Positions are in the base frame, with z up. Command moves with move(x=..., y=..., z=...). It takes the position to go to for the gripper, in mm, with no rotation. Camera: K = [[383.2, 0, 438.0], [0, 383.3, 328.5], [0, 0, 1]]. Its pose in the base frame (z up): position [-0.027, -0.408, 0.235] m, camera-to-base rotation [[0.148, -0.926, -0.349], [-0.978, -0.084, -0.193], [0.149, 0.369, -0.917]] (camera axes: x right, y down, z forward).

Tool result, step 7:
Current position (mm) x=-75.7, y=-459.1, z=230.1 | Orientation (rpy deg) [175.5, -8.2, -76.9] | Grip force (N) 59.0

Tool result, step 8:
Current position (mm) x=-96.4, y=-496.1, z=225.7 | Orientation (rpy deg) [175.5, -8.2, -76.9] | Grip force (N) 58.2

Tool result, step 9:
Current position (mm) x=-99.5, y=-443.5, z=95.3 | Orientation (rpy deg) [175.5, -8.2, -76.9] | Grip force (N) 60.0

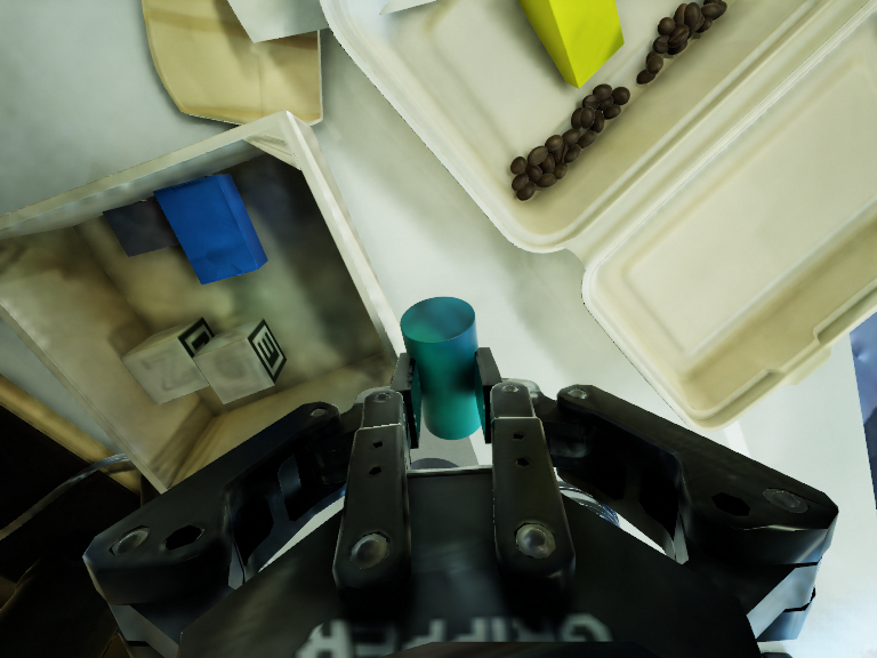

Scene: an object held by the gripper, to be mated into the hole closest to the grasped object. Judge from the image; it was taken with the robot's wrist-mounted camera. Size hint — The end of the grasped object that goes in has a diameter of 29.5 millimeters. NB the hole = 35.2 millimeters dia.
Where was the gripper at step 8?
x=-96.4, y=-496.1, z=225.7

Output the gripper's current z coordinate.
95.3

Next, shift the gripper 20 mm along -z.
move(x=-99.5, y=-443.5, z=75.3)

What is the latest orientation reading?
[175.5, -8.2, -76.9]
